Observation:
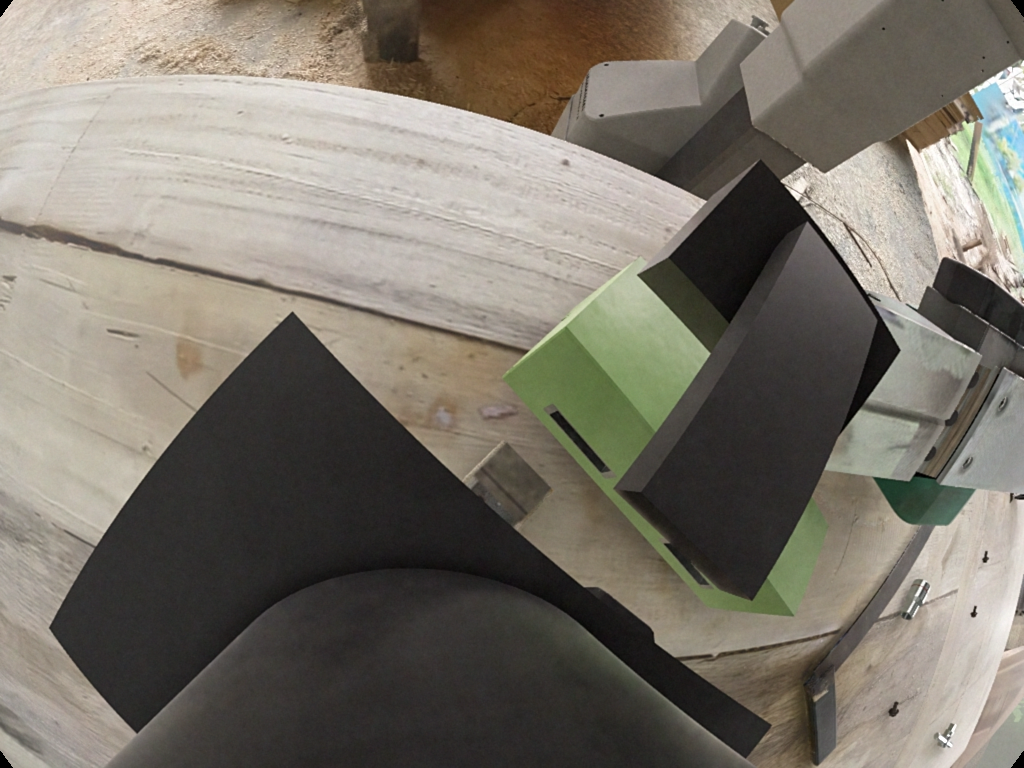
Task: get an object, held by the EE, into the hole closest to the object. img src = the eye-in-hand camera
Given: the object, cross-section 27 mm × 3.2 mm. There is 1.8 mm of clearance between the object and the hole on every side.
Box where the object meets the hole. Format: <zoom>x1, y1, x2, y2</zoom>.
<zoom>430, 350, 630, 550</zoom>
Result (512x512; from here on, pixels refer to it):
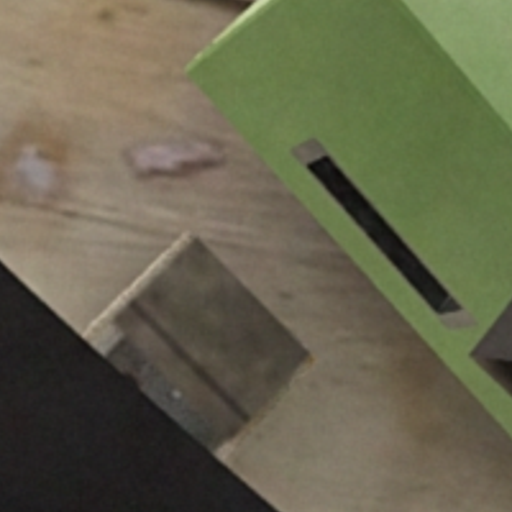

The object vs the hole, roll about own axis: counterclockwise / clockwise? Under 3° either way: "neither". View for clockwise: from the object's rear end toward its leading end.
counterclockwise

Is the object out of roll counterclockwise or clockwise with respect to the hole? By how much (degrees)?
counterclockwise, 5.7°

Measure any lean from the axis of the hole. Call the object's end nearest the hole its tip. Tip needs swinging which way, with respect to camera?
Away from the camera.

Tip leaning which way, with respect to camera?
Toward the camera.

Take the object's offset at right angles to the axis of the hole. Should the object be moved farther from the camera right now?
No
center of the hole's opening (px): [384, 238]
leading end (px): [251, 295]
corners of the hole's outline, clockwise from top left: [304, 165], [327, 154], [464, 310], [437, 315]
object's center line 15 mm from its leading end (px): [182, 367]
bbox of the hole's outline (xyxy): [304, 154, 464, 315]
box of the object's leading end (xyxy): [185, 227, 319, 360]
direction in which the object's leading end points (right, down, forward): [0.67, -0.62, 0.40]
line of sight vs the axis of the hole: 61.4°
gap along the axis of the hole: 15.9 mm
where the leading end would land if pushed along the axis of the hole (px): [316, 223]
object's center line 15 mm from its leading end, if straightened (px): [185, 367]
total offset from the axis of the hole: 14.0 mm
